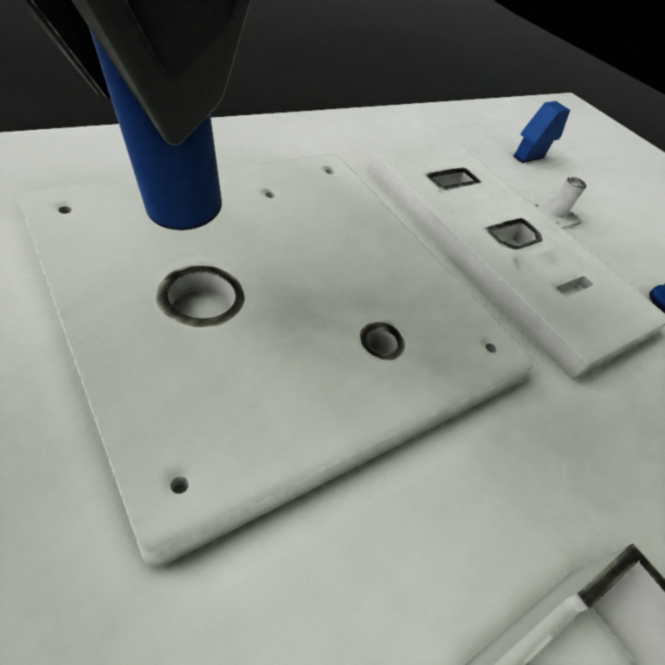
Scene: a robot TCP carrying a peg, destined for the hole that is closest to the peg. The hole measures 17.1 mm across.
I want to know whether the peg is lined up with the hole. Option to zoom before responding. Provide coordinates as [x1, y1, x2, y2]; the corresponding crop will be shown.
[0, 60, 350, 410]
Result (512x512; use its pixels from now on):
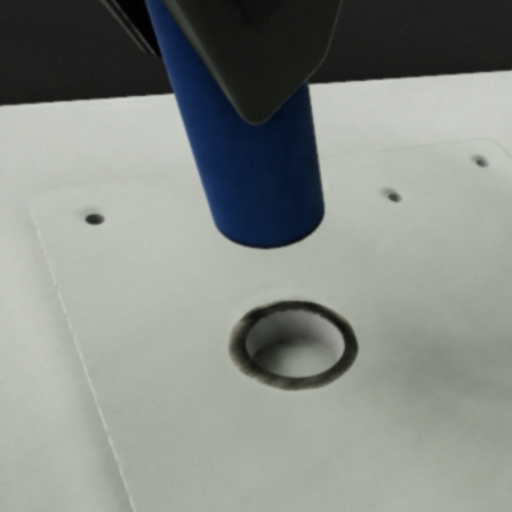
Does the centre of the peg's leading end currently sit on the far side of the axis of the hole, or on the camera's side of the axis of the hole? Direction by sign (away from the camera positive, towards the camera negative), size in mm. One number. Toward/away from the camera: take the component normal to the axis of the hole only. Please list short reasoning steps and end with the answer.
Leading end at (270, 212), hole at (296, 341)
Gap along the axis ≈ 29.6 mm
Pushed straight in, it lands at (273, 352)
Its miss has a component of 11.5 px towards the camera
Scale that way ≈ 4.06 px/mm
Offset = 11.5 / 4.06 = 2.8 mm
So: -2.8
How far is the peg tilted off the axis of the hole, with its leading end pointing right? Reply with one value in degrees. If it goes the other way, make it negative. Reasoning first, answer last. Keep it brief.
Leading end at (270, 212)
10 mm back along its center line: (257, 154)
If it were straight, that would be at (268, 150)
The difference has a component of 11.1 px left
At about 7.89 px/mm, that's 11.1 / 7.89 = 1.4 mm
Its back end leans asin(1.4 / 10) = 8° that way, so its leading end points right
So: 8
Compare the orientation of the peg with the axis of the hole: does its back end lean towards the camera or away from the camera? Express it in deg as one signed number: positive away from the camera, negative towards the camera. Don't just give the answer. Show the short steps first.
If it were straight, the peg would be seen about 54° from end-on
It's seen about 49° from end-on
Its back end leans 54 - 49 = 5° towards the camera, so its leading end points away from the camera
So: -5
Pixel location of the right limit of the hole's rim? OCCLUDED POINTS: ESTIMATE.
(345, 342)
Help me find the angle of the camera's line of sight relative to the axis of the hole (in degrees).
44
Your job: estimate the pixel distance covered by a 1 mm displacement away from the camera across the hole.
4.0
